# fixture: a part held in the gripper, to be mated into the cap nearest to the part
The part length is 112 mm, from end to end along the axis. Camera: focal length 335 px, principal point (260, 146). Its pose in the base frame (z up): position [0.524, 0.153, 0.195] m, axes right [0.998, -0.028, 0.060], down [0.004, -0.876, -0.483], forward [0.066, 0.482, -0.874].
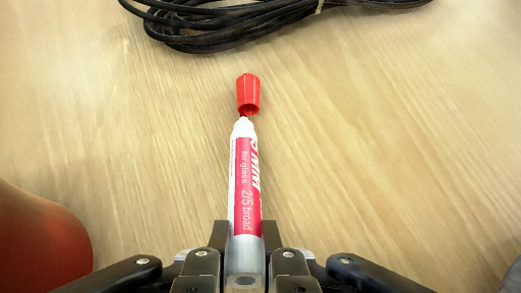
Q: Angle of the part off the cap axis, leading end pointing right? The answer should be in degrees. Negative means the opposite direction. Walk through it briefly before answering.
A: Leading end at (242, 113)
50 mm back along its center line: (242, 170)
If it were straight, that would be at (242, 182)
The difference has a component of 0.5 px right
At about 1.73 px/mm, that's 0.5 / 1.73 = 0.3 mm
Its tail end leans asin(0.3 / 50) = 0° that way
So: 0
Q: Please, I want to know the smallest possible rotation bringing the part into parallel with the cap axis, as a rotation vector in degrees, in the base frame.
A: [16, 0, 0]
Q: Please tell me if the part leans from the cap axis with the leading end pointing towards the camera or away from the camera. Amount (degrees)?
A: 16° away
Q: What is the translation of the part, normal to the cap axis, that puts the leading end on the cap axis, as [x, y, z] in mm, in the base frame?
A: [4.0, 0.0, -1.5]
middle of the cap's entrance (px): (248, 109)
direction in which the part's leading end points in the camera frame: [-0.04, -0.71, 0.70]
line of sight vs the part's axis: 40°
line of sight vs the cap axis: 55°
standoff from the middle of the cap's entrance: 4.0 mm
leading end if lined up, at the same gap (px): (248, 114)
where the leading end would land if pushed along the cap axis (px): (242, 108)
